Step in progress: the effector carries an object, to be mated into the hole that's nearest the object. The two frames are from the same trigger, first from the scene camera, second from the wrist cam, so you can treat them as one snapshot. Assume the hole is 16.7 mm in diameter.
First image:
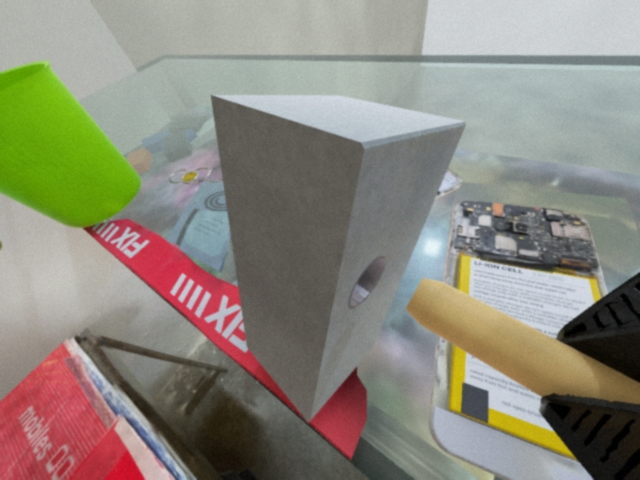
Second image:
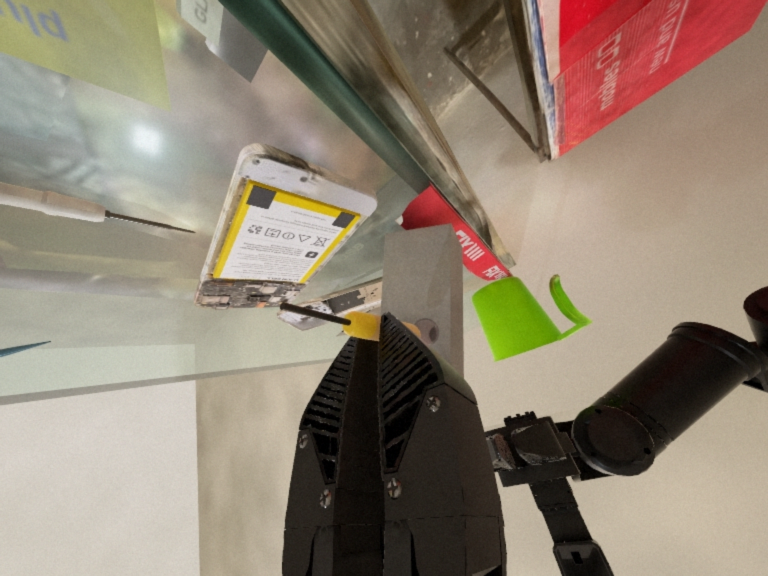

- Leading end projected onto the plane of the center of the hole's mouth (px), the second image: (419, 336)
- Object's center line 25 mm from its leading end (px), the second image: (393, 331)
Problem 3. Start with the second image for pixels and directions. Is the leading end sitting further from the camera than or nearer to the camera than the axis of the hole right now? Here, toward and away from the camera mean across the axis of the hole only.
Further
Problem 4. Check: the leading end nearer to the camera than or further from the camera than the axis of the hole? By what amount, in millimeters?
Further, 3.5 mm
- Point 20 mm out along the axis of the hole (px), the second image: (415, 330)
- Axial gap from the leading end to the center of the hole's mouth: 12.2 mm
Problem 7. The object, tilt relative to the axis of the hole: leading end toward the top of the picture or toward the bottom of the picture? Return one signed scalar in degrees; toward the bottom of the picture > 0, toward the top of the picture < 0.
1
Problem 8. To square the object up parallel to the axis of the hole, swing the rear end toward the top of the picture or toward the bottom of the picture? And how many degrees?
Down, 1°
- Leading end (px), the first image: (414, 293)
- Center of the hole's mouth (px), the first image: (368, 282)
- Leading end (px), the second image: (413, 335)
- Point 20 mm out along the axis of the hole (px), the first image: (431, 325)
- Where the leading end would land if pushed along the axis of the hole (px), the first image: (377, 270)
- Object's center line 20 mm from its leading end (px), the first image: (492, 336)
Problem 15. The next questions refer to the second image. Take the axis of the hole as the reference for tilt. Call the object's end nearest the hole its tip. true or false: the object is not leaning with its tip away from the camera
true
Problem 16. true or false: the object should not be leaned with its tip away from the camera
false
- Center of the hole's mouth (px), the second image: (425, 332)
